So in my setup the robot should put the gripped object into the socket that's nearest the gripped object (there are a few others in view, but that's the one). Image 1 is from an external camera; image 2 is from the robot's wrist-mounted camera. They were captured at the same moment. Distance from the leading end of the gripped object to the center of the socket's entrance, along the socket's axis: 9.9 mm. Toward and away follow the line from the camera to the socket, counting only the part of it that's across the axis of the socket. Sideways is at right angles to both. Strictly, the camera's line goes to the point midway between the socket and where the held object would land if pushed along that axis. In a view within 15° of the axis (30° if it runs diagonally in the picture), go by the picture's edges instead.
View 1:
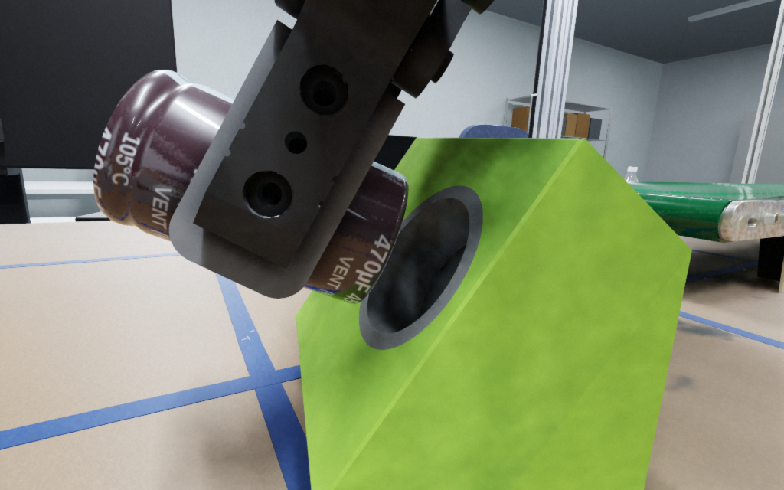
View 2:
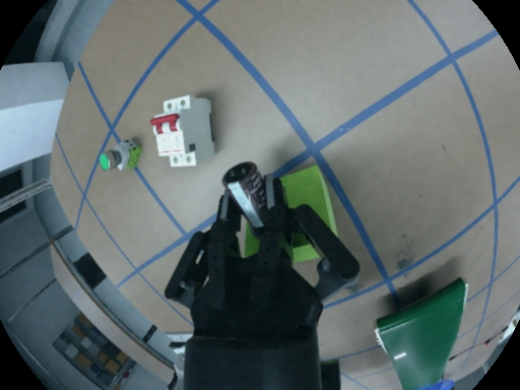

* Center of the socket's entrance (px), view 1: (413, 262)
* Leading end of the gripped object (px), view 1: (380, 240)
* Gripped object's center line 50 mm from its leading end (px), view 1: (144, 146)
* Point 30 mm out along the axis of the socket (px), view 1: (302, 190)
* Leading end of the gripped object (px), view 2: (262, 214)
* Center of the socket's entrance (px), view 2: (267, 219)
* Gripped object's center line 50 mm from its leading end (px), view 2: (238, 172)
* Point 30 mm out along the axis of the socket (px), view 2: (250, 203)
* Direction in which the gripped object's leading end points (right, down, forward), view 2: [0.38, 0.71, 0.59]
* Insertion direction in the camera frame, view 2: [0.50, 0.53, 0.68]
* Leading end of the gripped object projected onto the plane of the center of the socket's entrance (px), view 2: (267, 219)
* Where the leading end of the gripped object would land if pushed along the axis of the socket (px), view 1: (413, 262)
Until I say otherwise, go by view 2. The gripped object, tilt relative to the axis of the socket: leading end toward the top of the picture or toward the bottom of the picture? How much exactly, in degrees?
Down, 13°
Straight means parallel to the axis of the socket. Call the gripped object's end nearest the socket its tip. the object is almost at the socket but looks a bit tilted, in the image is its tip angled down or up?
its tip is angled down.
